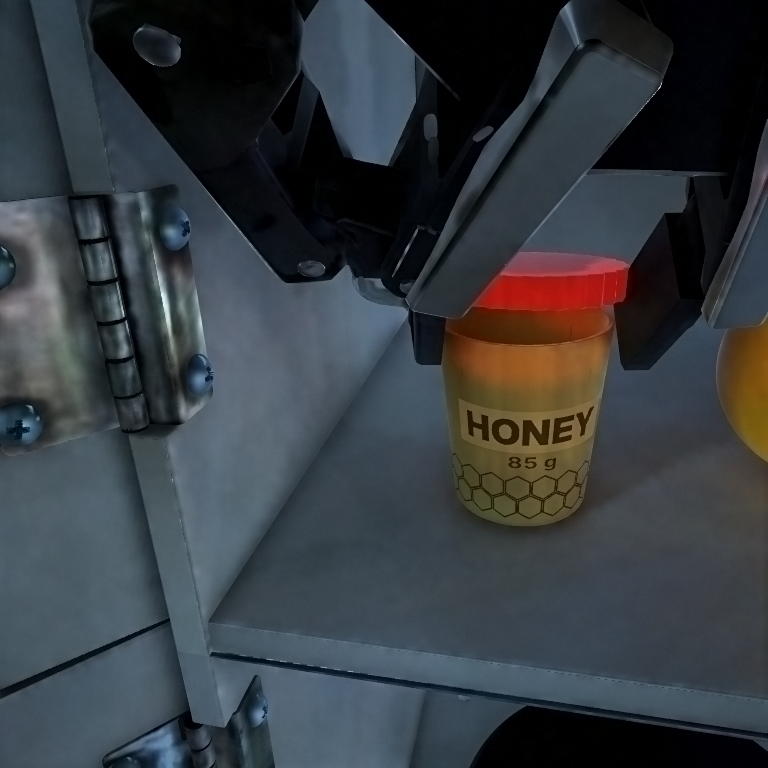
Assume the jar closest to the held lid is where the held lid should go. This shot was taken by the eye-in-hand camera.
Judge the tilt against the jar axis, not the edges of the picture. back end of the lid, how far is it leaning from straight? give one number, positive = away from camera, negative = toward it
+6°
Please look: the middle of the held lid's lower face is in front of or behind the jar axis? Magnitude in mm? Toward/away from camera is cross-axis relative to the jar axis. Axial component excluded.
Behind, 2.9 mm
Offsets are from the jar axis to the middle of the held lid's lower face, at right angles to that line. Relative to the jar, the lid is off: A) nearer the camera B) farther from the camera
B
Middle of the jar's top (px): (523, 316)
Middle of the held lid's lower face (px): (525, 292)
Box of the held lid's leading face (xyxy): [429, 278, 627, 311]
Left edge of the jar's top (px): (437, 315)
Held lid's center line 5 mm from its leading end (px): (526, 273)
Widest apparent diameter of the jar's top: 178 px
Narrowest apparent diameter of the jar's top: 53 px
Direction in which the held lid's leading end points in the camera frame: [0.01, 0.95, 0.30]
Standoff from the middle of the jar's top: 5.7 mm
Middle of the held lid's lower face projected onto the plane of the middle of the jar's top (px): (525, 313)
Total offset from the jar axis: 2.9 mm
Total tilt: 6 degrees
